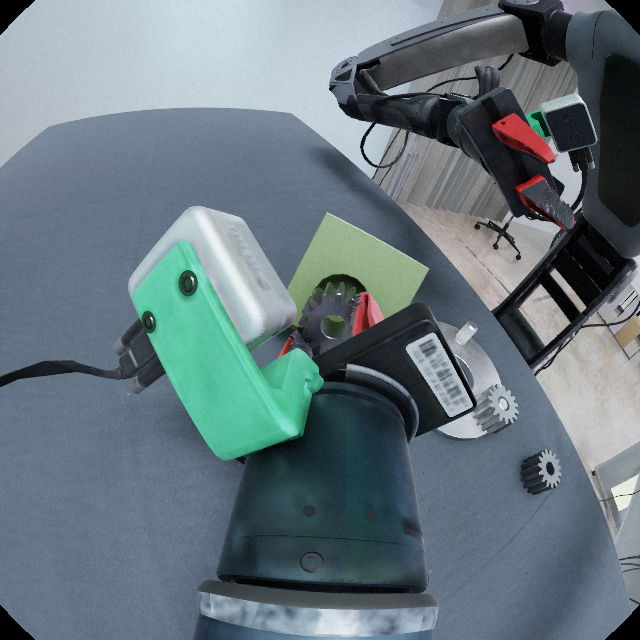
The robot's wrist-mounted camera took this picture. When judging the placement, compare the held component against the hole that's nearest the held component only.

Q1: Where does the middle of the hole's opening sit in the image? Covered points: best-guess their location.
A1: (339, 303)

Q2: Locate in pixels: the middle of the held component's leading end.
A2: (337, 311)

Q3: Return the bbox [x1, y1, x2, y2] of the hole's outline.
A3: [310, 274, 369, 332]

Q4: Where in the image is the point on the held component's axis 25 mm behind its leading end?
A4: (333, 326)

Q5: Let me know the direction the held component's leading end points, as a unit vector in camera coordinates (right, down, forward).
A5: [0.15, -0.39, 0.91]

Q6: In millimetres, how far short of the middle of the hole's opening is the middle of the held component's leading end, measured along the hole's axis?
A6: Can't tell exactly from nearly end-on: roughly 3 to 26 mm. A look from the side would help.

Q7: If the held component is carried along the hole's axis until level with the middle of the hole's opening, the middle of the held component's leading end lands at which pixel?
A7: (338, 307)

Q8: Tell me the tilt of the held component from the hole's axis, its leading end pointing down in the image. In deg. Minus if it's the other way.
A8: -11

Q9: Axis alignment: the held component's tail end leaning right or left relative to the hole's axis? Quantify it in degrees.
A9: Left, 2°

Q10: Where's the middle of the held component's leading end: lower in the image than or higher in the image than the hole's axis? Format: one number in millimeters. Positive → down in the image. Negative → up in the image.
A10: 3
